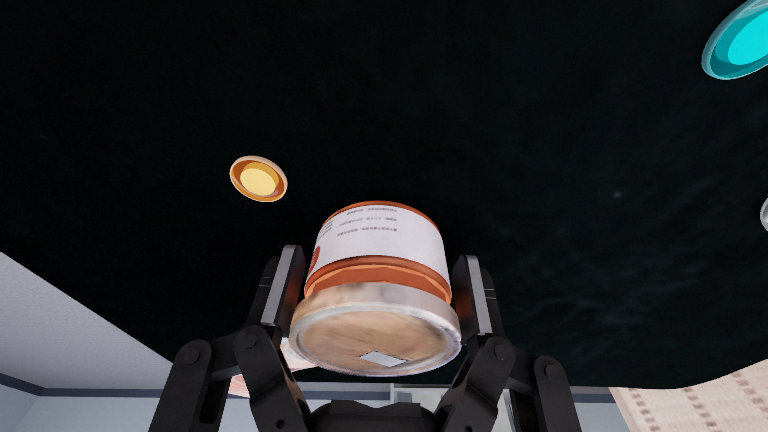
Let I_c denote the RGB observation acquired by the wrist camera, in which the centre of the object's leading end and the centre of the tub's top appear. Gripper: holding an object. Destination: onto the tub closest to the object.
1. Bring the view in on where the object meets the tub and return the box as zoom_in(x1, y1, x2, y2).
zoom_in(240, 70, 530, 360)
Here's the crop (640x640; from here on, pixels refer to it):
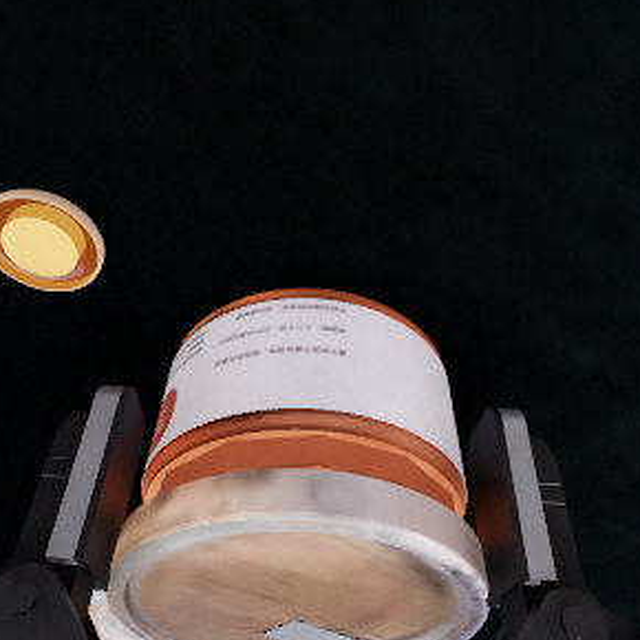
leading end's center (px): (299, 569)
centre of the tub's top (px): (302, 550)
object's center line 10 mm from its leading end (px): (297, 612)
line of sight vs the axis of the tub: 64°
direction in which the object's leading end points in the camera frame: [0.02, -0.69, 0.73]
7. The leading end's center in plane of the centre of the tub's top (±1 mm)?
no
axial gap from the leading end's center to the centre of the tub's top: 6.9 mm
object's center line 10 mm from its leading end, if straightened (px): (297, 612)
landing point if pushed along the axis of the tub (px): (300, 541)
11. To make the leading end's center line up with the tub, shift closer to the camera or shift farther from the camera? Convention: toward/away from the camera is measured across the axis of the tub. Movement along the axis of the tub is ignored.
farther
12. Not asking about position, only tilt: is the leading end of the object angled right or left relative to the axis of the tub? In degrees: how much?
0°
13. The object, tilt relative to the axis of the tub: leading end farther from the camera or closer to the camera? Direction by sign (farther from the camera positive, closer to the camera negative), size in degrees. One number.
0
